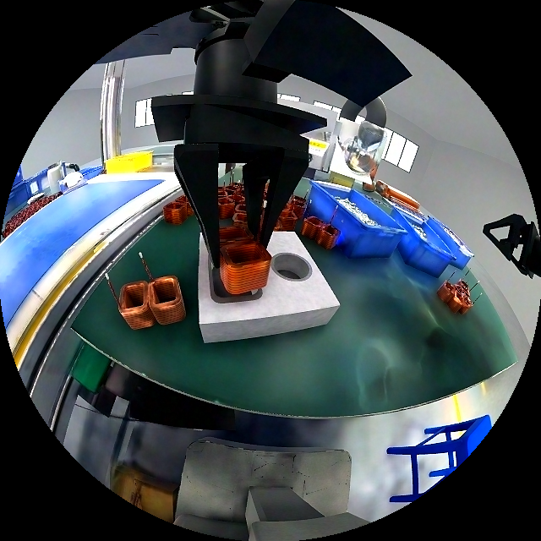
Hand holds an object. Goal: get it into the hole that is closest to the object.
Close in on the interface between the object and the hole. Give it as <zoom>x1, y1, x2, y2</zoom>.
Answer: <zoom>160, 170, 320, 330</zoom>
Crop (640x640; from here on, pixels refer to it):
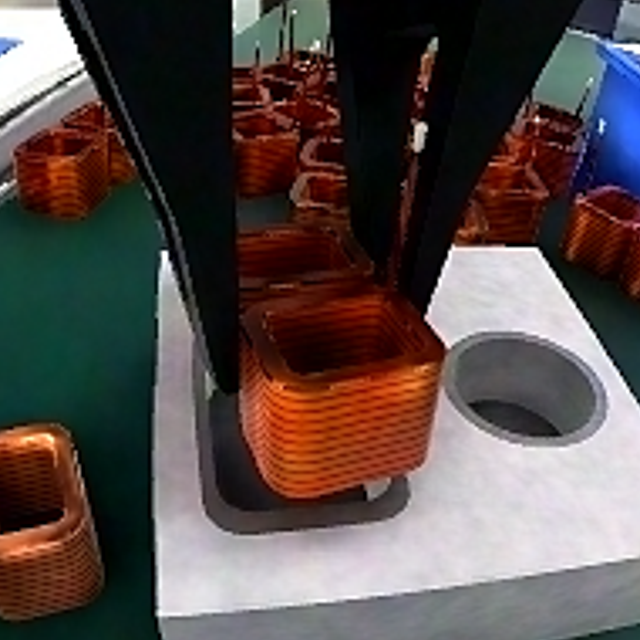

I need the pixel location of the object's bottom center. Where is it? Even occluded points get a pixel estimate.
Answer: (306, 391)

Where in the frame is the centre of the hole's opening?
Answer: (288, 397)

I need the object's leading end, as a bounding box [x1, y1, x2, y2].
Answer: [209, 313, 427, 499]

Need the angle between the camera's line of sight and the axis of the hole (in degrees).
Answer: 47°

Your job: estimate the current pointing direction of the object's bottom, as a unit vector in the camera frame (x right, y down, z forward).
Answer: [-0.14, 0.78, 0.61]

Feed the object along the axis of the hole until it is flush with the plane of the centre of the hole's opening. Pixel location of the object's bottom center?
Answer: (305, 408)

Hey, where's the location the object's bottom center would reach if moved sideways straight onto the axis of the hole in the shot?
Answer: (288, 380)

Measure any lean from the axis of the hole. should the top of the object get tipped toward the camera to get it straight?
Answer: yes

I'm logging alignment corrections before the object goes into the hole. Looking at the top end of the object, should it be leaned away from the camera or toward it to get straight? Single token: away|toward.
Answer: toward

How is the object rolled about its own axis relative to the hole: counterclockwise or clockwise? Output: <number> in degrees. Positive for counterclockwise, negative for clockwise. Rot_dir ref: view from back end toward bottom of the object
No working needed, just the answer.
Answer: +11

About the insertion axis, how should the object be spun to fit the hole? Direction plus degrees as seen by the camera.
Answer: CW 11°

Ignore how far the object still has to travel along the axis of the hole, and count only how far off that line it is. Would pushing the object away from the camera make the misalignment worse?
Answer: No

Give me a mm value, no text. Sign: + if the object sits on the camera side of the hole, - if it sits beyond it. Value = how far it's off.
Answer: 2.9

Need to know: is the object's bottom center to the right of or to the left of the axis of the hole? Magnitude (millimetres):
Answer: right, 3.6 mm

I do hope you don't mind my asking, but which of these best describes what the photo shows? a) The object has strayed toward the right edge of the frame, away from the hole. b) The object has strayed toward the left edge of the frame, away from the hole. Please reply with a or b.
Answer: a

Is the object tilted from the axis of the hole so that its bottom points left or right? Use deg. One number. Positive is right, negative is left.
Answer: +1
